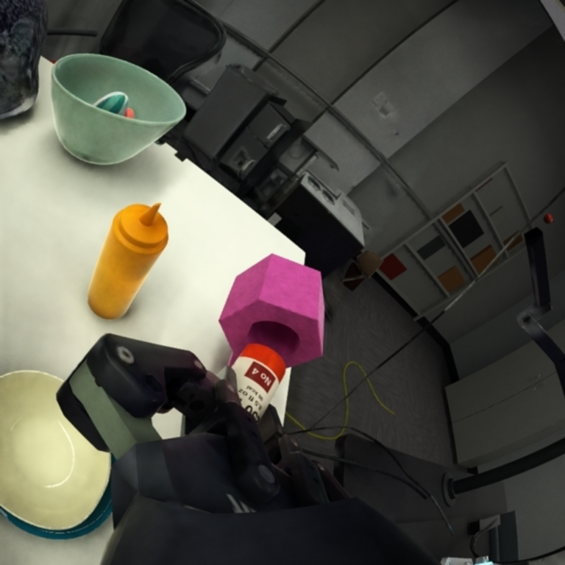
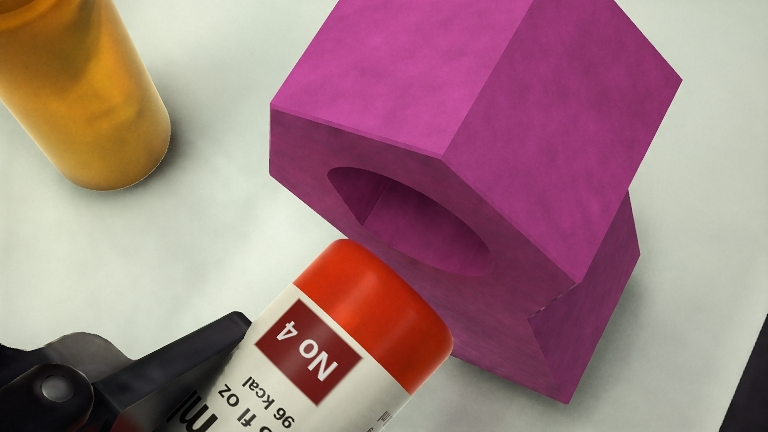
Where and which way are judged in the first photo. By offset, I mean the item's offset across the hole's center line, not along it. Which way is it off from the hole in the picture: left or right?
Left
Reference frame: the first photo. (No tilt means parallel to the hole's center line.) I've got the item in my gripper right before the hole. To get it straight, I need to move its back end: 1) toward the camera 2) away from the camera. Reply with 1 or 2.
2
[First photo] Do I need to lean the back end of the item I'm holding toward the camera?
No.
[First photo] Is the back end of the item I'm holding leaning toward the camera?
Yes.
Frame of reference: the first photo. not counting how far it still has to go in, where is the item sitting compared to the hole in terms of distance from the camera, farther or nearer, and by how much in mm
farther, 9.8 mm
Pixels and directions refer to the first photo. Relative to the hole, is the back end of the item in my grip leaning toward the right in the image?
No
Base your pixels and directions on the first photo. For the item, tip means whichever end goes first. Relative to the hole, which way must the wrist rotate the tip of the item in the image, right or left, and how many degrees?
Left, 16 degrees
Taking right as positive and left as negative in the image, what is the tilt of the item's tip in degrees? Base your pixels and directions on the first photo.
16°
